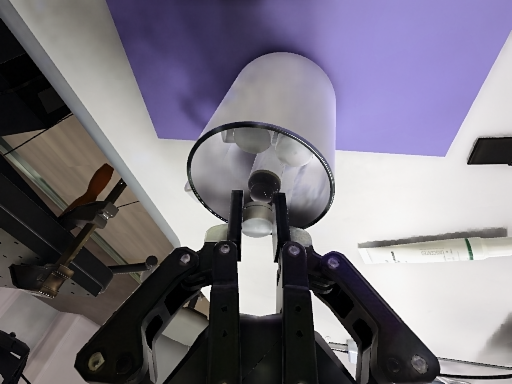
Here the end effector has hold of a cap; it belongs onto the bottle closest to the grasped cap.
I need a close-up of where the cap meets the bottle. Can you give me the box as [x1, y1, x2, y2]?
[220, 160, 320, 260]
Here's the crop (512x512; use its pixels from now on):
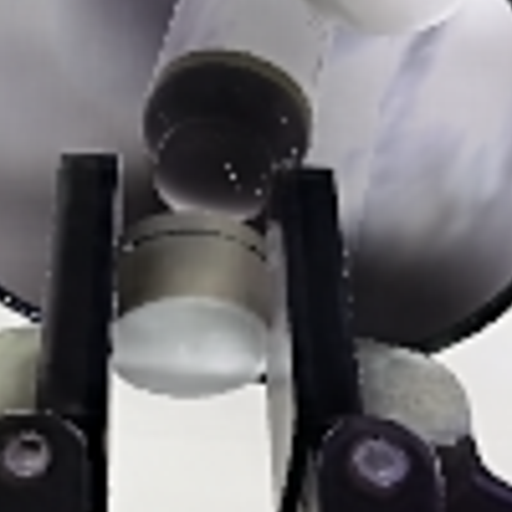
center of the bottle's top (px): [210, 183]
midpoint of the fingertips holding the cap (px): [192, 214]
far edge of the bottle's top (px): [200, 221]
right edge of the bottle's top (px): [268, 199]
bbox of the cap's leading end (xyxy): [103, 208, 273, 316]
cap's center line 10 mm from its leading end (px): [189, 328]
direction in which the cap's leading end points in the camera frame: [0.00, -0.73, 0.69]
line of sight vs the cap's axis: 51°
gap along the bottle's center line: 16.1 mm
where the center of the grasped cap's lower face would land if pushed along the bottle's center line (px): [213, 176]
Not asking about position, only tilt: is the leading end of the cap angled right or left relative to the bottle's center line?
left
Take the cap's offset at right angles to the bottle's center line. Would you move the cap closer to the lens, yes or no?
No
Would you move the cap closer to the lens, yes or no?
No
